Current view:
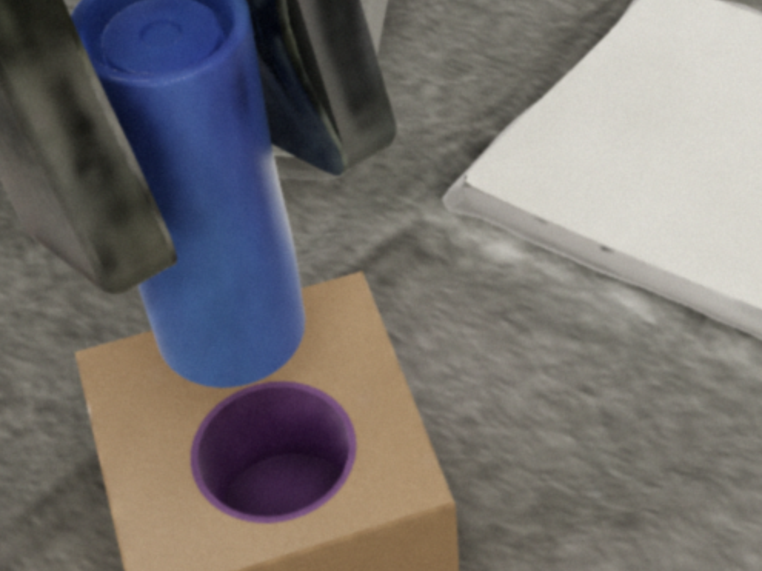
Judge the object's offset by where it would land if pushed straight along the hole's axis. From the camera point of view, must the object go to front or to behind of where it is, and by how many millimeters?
To behind, 1.1 mm
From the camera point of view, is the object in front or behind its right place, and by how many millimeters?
In front, 1.1 mm
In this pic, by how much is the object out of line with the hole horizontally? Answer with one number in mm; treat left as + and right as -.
+1.4 mm
